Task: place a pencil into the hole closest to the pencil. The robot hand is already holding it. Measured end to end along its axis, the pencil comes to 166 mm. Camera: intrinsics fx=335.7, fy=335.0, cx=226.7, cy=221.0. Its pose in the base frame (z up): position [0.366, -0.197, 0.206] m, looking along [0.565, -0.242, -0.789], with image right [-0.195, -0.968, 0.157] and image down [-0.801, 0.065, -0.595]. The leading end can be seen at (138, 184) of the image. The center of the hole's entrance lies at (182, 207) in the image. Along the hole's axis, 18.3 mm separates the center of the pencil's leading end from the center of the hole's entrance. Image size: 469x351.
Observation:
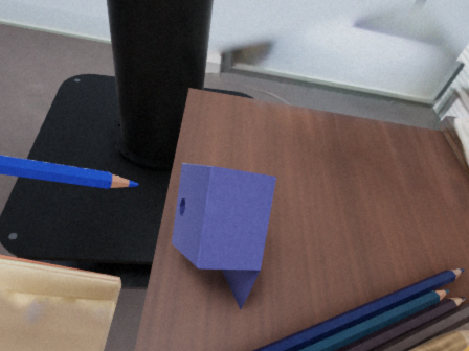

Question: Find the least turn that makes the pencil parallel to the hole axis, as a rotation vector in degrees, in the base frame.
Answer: [-3, 0, -1]
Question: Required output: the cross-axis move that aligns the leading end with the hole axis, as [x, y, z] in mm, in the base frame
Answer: [-9.9, 0.0, 0.1]
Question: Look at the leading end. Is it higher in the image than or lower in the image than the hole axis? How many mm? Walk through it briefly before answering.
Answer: Leading end at (138, 184), hole at (182, 207)
Gap along the axis ≈ 18.3 mm
Pushed straight in, it lands at (179, 189)
Its miss has a component of 16.7 px toward the top of the picture
Scale that way ≈ 2.28 px/mm
Offset = 16.7 / 2.28 = 7.3 mm
Final answer: Higher, 7.3 mm
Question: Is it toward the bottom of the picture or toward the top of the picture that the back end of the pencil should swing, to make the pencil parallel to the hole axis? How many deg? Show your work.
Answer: Leading end at (138, 184)
30 mm back along its center line: (59, 173)
If it were straight, that would be at (58, 174)
The difference has a component of 1.7 px toward the top of the picture
At about 2.62 px/mm, that's 1.7 / 2.62 = 0.6 mm
Its back end leans asin(0.6 / 30) = 1° that way, so its leading end points toward the bottom of the picture
Final answer: Down, 1°
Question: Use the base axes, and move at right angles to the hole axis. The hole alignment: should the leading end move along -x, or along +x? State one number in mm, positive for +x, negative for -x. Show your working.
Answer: Move toward the bottom of the picture ≈ 7.3 mm, along [-0.74, 0.16, -0.65]
Move to the far side ≈ -6.7 mm, along [0.67, 0.18, -0.72]
x: 7.3 × -0.74 + -6.7 × 0.67 = -9.9 mm
Final answer: -9.9
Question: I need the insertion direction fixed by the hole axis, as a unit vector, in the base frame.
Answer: [0.00, -0.97, -0.24]
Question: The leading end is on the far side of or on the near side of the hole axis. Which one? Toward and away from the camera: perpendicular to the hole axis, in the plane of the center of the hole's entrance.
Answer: Far side
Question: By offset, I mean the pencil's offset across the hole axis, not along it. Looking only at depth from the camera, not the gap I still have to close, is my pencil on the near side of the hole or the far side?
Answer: It's on the far side.
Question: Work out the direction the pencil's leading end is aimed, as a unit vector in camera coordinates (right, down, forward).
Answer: [0.88, 0.10, 0.47]
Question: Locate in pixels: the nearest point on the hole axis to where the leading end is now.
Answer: (139, 202)
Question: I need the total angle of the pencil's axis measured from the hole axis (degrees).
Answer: 3°
